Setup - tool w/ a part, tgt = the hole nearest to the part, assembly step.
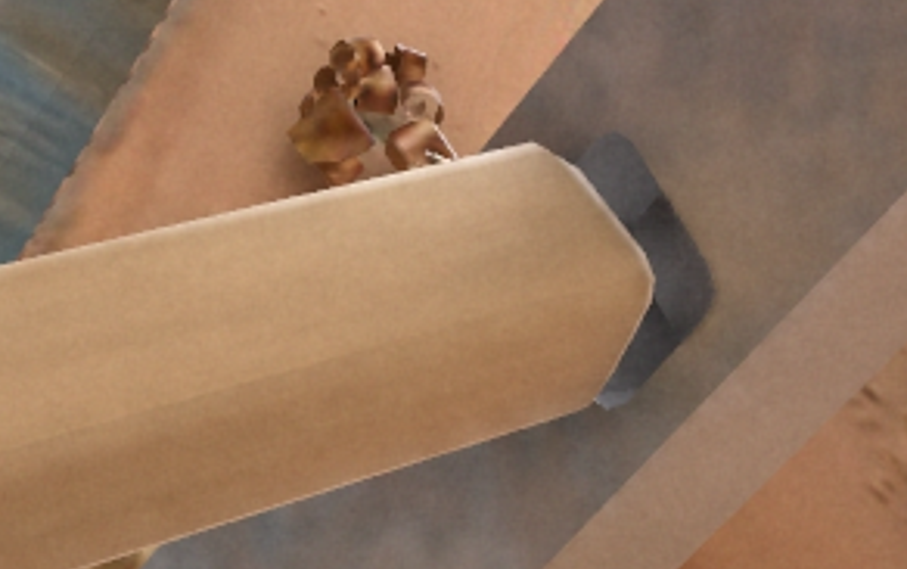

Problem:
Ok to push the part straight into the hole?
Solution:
Not yet. Swing the part's rear end 9° toward the top of the picture and 8° nearer to the camera, pivoting on its leading end. Roll it 6° clockwise, as seen from its rear end. Then slide it straight in.
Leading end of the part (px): (582,269)
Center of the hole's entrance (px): (611,270)
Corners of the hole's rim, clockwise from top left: (616,115), (727,294), (606,424), (504,247)
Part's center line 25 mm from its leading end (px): (344,335)
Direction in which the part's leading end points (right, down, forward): [0.72, -0.15, 0.68]
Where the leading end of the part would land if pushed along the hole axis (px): (611,267)
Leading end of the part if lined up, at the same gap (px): (582,272)
